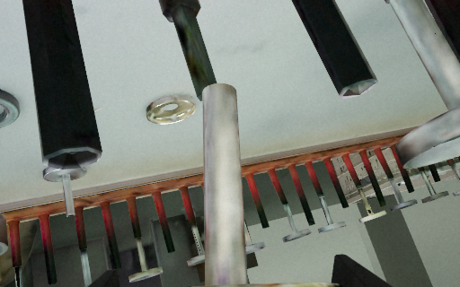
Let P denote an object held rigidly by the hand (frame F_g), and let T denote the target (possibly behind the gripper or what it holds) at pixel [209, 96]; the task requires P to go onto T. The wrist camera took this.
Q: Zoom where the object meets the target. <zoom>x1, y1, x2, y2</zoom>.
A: <zoom>160, 30, 290, 160</zoom>
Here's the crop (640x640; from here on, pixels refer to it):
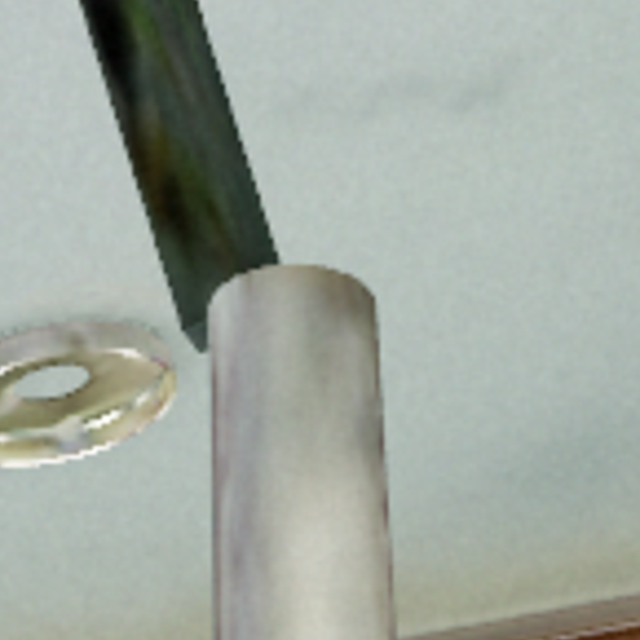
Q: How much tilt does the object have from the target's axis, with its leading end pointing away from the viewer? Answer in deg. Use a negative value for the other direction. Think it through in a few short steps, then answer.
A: If it were straight, the object would be seen about 64° from end-on
It's seen about 58° from end-on
Its back end leans 64 - 58 = 6° toward the viewer, so its leading end points away from the viewer
So: +6
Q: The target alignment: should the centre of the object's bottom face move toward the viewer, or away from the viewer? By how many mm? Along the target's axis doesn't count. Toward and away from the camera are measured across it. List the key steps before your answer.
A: Leading end at [292, 310], target at [241, 330]
Gap along the axis ≈ 2.4 mm
Pushed straight on, it lands at [284, 282]
Its miss has a component of 34.3 px toward the viewer
Scale that way ≈ 6.03 px/mm
Offset = 34.3 / 6.03 = 5.7 mm
So: 5.7 mm away
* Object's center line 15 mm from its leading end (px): [299, 493]
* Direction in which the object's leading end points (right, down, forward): [-0.04, -0.91, 0.41]
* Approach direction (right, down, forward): [-0.26, -0.91, 0.31]
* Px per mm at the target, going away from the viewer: 5.8
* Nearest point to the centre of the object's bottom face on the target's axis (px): [249, 358]
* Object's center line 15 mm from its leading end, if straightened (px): [346, 494]
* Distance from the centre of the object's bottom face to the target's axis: 7.0 mm
